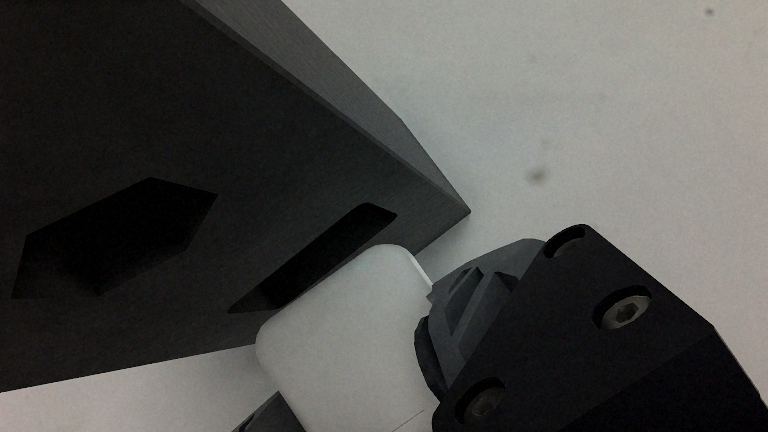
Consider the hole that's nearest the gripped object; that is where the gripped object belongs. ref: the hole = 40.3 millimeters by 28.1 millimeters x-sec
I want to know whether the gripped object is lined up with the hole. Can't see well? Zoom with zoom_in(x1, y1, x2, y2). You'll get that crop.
zoom_in(110, 32, 510, 432)
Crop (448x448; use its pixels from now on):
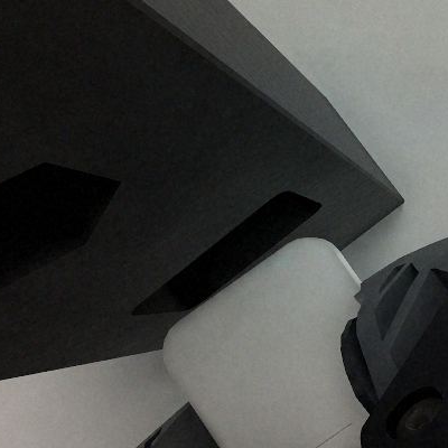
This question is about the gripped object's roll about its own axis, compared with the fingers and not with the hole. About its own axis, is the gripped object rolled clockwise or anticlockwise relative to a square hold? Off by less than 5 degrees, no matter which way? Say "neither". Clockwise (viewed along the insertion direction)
clockwise
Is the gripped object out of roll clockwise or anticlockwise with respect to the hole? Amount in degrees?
clockwise, 8 degrees
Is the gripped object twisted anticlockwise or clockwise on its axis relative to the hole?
clockwise
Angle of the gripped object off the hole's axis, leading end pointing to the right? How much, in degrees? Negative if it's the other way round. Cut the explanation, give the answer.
-1
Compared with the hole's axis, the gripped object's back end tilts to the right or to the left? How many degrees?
right, 1 degree
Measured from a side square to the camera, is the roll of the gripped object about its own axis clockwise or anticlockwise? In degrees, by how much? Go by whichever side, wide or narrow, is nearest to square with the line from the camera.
anticlockwise, 10 degrees
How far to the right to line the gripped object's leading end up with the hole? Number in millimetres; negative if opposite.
0.9
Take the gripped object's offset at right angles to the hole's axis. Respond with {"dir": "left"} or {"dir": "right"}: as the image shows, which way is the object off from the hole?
{"dir": "left"}
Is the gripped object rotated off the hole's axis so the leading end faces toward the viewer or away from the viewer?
toward
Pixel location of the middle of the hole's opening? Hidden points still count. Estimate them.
(232, 256)
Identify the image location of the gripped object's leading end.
(241, 279)
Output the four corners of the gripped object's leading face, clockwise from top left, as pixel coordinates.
(155, 336), (303, 230), (313, 232), (191, 319)
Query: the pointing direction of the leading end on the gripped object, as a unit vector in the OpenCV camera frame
[-0.57, -0.81, 0.09]
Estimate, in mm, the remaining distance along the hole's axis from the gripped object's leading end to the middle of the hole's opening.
5.2 mm
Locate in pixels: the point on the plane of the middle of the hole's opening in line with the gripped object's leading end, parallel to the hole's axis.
(228, 259)
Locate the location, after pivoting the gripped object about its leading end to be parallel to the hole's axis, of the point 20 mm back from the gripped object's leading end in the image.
(295, 362)
